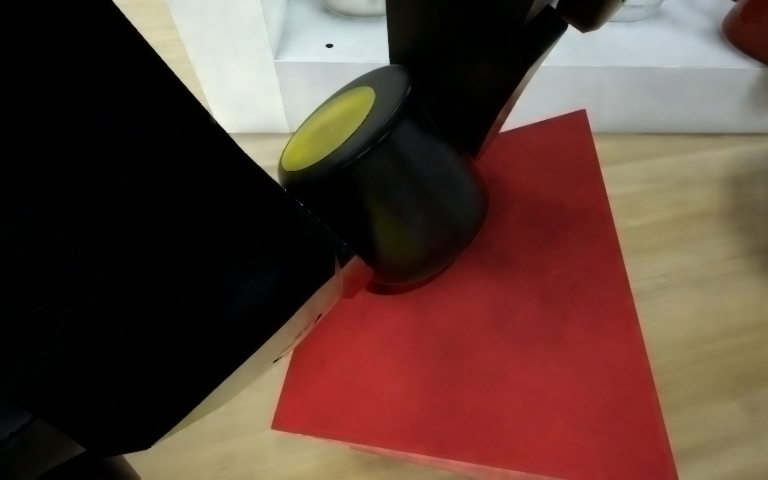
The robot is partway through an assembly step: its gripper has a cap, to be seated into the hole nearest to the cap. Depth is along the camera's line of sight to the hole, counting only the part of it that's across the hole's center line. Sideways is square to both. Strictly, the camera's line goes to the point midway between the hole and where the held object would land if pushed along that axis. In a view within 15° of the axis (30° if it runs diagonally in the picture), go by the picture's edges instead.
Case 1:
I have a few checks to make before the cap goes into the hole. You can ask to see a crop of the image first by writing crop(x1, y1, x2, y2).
crop(280, 70, 670, 460)
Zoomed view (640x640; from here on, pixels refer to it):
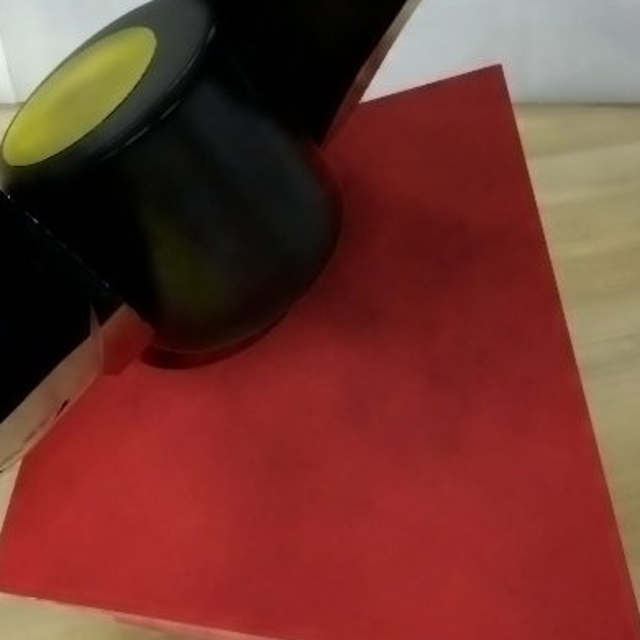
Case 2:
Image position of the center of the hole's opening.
(200, 261)
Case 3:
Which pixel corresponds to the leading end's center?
(222, 243)
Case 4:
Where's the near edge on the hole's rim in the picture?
(257, 341)
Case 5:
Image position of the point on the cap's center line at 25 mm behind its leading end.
(102, 92)
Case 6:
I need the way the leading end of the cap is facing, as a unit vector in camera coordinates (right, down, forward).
[0.54, 0.57, 0.62]
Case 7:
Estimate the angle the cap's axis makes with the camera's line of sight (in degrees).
51°
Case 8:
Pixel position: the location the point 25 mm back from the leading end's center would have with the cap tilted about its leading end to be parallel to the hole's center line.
(117, 94)
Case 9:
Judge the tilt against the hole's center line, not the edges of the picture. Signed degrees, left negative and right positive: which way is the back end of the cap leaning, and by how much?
-2°
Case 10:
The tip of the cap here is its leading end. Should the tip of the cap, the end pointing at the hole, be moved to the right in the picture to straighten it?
No
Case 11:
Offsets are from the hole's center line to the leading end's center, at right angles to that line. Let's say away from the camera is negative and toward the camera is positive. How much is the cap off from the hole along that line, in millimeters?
+8 mm
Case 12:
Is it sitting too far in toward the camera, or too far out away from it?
Too far in toward the camera
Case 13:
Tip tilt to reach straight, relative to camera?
6° away from the camera.
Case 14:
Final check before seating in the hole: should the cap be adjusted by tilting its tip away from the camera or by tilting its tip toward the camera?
It should be adjusted by tilting its tip 6° away from the camera.
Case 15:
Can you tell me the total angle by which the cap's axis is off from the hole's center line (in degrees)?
6°
